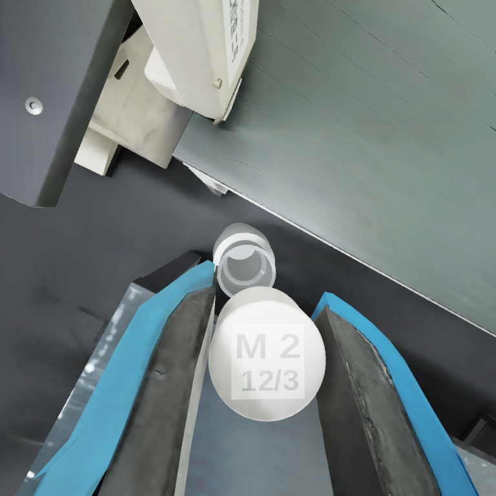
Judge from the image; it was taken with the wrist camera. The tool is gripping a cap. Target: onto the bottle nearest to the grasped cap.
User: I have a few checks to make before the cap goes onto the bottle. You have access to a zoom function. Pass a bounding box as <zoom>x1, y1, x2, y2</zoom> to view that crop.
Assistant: <zoom>160, 210, 370, 420</zoom>
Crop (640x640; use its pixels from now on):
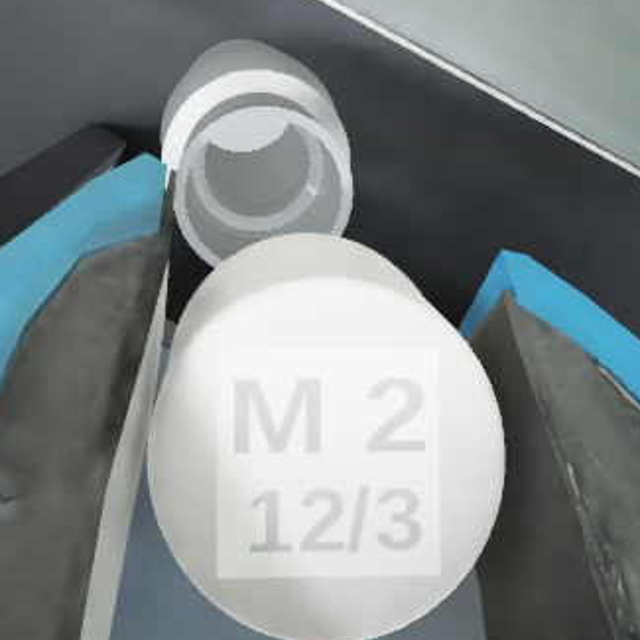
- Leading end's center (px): (306, 370)
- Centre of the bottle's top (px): (263, 195)
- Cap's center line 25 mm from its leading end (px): (326, 452)
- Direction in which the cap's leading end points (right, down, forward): [-0.03, 0.05, 1.00]
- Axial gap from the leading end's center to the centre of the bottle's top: 30.2 mm
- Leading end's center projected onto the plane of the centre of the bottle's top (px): (287, 286)
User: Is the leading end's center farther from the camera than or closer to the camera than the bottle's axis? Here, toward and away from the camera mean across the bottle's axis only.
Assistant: Farther
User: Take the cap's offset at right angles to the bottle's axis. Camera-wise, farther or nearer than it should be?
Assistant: Farther
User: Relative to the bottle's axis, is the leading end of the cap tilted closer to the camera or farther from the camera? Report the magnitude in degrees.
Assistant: Farther, 12°
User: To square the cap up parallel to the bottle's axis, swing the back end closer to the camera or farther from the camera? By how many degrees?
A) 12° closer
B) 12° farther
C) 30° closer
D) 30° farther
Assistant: B
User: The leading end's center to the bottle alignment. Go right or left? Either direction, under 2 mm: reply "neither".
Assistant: neither
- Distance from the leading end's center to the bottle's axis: 19.5 mm
